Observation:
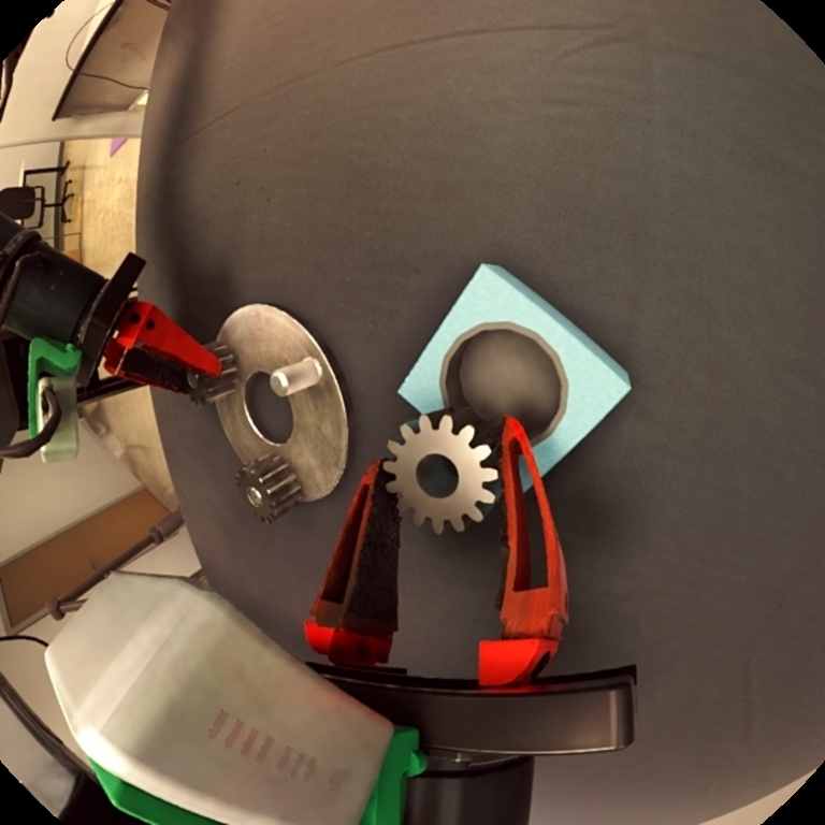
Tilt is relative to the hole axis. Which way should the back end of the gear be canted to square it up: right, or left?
It should be canted left.
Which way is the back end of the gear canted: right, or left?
It's canted right.
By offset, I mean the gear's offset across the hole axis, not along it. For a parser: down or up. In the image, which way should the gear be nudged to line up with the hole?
up
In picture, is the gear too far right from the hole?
No
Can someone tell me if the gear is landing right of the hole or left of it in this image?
It's landing left of it.
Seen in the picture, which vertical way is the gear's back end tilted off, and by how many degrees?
Up, 13°
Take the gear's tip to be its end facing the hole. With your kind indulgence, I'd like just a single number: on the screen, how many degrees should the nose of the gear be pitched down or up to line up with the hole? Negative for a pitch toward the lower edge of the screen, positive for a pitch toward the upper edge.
+13°
